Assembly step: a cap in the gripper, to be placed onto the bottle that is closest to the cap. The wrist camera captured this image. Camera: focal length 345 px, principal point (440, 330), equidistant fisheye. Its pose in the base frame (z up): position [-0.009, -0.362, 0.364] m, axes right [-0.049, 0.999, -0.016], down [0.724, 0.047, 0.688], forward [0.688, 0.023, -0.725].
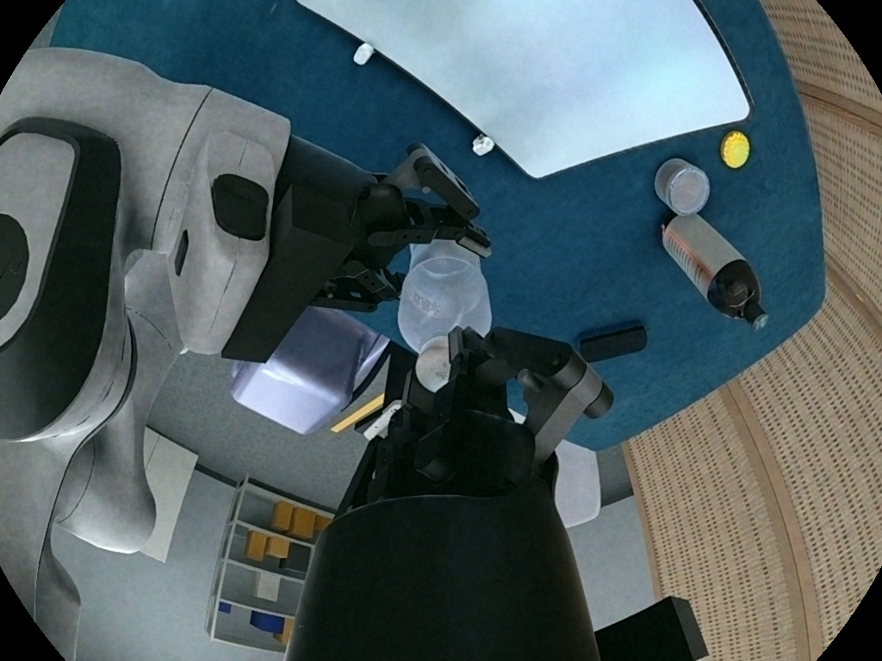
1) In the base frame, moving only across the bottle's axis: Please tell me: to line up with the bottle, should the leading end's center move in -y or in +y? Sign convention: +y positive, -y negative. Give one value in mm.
-0.2
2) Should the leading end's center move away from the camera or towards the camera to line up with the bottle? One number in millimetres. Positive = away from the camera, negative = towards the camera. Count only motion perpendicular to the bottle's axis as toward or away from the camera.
0.0
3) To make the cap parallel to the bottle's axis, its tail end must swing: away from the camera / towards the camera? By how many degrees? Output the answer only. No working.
Away, 22°
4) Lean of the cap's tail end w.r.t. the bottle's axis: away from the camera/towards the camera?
Towards
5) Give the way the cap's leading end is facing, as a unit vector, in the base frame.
[0.37, 0.08, -0.92]
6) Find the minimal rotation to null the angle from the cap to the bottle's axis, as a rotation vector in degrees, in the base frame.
[-5, 22, 0]
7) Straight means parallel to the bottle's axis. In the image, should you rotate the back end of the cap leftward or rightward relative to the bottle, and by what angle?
Rightward, 4°
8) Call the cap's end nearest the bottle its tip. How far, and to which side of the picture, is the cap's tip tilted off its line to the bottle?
4° to the right
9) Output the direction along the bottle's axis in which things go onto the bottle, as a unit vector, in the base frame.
[0.00, 0.00, -1.00]
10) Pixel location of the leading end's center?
(444, 359)
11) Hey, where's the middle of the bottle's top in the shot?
(444, 349)
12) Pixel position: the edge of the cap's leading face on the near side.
(445, 335)
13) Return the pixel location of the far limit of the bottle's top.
(444, 366)
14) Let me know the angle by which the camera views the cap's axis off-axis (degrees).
26°
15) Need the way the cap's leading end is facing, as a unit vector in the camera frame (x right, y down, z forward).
[0.08, -0.36, 0.93]
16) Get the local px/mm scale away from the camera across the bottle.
1.1
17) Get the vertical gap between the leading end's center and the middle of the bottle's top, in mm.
7.8 mm
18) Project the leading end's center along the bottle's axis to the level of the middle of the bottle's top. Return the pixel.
(444, 349)
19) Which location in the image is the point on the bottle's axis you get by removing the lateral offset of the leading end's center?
(444, 359)
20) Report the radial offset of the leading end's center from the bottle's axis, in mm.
0.2 mm
